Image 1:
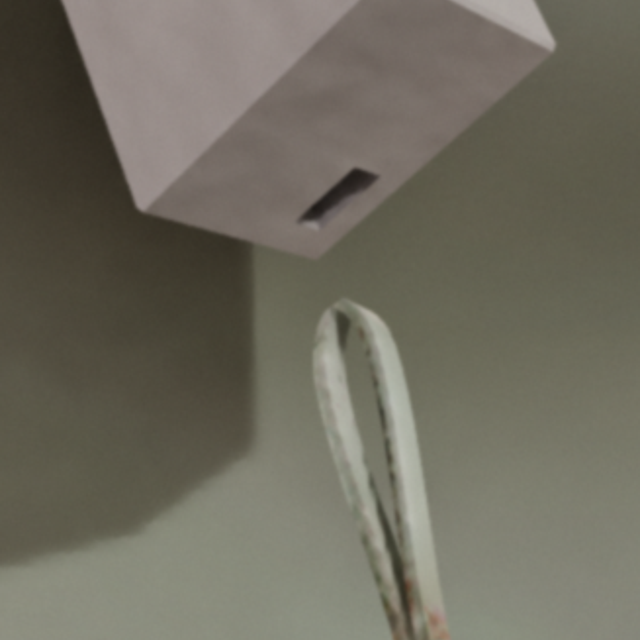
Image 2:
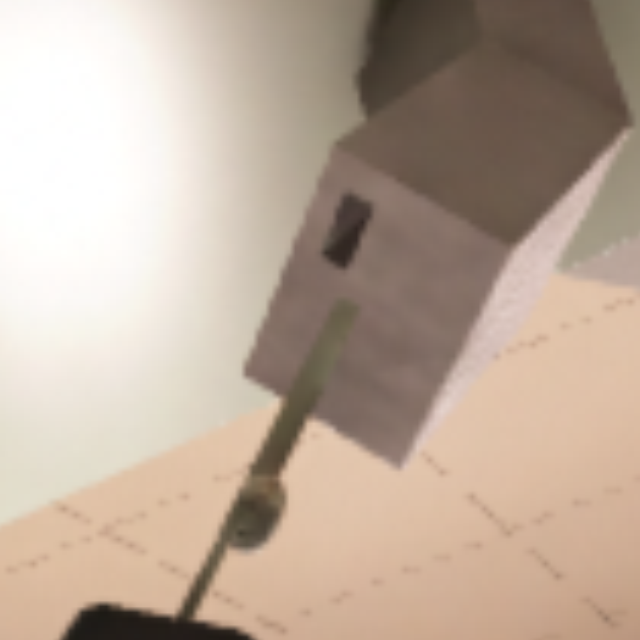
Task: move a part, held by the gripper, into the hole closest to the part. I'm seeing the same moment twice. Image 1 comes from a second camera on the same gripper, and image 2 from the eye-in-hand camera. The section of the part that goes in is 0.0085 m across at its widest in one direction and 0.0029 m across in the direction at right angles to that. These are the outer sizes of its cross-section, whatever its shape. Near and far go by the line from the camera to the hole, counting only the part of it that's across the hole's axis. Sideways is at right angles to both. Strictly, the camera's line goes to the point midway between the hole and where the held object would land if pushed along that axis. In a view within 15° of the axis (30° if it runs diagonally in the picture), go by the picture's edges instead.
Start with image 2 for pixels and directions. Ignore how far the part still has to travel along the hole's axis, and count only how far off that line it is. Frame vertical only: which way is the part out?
Toward the bottom
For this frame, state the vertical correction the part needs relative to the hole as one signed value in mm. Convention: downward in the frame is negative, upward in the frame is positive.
+7.2 mm
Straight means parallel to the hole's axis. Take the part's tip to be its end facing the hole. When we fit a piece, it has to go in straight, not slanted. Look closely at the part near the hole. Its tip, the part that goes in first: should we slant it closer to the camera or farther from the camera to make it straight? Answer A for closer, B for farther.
A
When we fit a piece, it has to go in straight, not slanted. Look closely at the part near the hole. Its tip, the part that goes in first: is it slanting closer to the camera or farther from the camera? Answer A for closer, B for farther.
B
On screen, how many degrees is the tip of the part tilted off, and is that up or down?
10°, up
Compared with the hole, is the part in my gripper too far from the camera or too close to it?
It's too close to the camera.
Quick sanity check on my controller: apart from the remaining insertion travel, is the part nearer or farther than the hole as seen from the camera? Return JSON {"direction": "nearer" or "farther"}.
{"direction": "nearer"}
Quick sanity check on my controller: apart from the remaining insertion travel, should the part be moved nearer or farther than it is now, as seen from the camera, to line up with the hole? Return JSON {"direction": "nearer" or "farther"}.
{"direction": "farther"}
